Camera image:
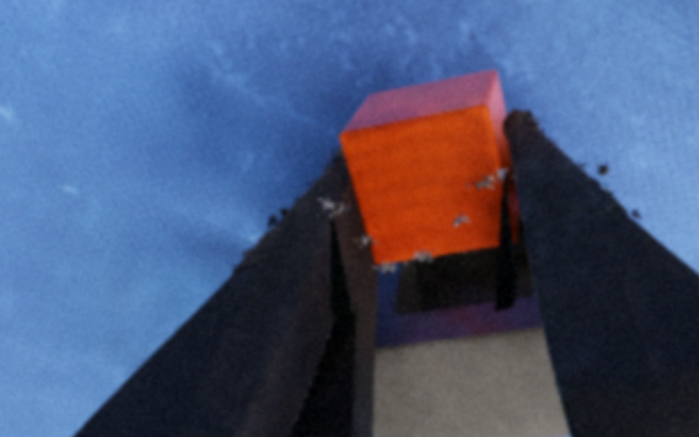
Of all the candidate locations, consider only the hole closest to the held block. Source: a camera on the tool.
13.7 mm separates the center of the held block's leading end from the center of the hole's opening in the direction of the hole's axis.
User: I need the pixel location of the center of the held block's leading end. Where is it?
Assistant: (453, 226)
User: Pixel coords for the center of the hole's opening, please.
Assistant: (465, 261)
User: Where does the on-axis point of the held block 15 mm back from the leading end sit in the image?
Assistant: (434, 150)
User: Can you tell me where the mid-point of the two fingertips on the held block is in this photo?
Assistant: (438, 165)
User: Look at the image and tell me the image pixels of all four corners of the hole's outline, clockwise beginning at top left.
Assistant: (406, 231), (531, 211), (534, 296), (393, 316)
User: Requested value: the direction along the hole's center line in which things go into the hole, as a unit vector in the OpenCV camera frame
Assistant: [0.26, 0.82, 0.51]
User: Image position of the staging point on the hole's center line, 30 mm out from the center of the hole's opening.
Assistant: (427, 133)
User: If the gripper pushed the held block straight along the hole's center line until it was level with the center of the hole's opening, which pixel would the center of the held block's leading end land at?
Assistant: (469, 283)
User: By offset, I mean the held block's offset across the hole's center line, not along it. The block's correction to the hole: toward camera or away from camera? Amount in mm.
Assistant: Away from camera, 7.0 mm.
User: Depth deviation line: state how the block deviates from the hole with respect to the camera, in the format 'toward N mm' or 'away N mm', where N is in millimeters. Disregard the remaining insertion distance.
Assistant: toward 7.0 mm
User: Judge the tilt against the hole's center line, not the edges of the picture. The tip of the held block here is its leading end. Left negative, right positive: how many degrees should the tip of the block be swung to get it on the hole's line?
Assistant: 2°
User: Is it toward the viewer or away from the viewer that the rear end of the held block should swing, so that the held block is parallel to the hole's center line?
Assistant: toward
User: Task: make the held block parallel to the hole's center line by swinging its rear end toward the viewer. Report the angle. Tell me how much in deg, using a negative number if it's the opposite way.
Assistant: 13
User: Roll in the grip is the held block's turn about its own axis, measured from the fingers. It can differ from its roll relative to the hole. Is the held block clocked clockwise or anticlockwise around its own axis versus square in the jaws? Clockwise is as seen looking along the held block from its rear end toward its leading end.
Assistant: clockwise
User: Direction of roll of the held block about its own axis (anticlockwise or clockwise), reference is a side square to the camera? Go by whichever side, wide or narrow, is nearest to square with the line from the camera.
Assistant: clockwise
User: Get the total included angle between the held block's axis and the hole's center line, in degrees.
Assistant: 13
